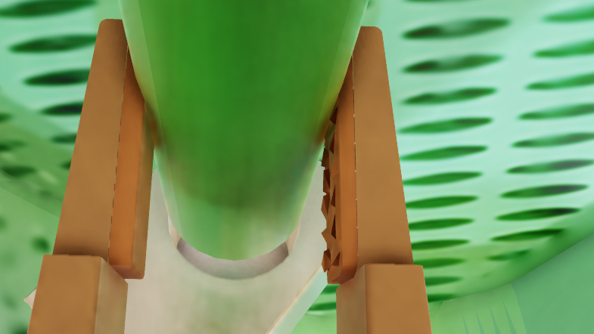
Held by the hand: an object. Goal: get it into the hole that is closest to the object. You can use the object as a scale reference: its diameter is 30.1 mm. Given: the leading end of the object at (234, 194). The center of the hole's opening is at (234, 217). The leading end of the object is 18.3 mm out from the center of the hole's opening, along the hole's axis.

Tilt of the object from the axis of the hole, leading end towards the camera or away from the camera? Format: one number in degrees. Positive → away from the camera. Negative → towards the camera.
4

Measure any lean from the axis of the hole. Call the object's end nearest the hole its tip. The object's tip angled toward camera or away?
away

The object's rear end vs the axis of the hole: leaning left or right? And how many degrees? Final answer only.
0°

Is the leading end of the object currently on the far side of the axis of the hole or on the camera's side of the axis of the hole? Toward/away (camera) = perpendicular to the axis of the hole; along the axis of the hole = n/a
camera's side

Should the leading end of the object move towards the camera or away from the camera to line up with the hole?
away

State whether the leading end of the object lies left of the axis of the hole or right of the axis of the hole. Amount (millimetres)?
0.2 mm left

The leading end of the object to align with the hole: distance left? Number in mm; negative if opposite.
-0.2

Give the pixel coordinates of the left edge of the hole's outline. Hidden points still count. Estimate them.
(168, 213)

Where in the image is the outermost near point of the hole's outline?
(231, 279)

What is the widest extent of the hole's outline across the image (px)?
133

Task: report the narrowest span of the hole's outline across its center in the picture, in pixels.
118

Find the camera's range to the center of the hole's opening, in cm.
14.5 cm

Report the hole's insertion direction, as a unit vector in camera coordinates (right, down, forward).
[-0.03, 0.45, 0.89]

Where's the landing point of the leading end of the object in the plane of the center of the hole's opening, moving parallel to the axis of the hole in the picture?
(233, 230)

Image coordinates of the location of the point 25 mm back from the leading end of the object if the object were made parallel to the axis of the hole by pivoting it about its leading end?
(238, 126)
